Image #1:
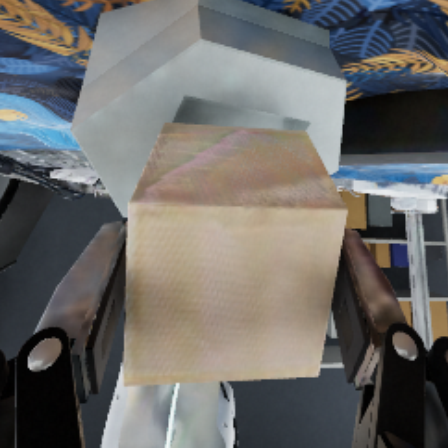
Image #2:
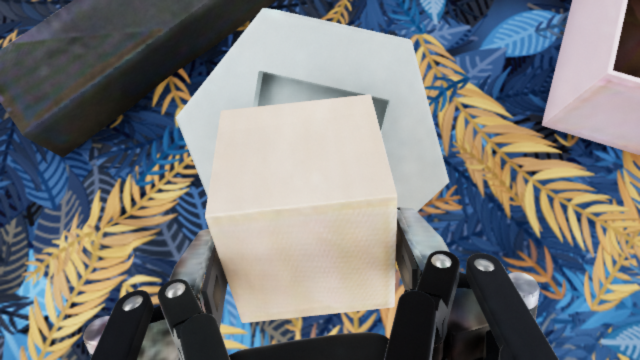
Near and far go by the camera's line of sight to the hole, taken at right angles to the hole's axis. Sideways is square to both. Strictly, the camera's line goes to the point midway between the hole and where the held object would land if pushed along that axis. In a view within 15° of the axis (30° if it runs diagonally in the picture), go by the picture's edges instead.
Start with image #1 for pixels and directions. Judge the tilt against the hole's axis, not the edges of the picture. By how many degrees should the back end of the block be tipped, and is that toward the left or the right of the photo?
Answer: 3.4°, toward the right.
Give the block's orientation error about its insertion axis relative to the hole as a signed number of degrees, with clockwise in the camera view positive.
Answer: -16.1°
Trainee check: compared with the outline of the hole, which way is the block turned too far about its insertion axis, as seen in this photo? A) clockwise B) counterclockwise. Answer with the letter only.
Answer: B
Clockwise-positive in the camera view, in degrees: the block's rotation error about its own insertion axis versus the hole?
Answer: -16.1°
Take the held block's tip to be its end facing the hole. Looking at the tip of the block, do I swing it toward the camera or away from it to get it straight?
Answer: Toward
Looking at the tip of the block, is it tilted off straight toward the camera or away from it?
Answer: Away
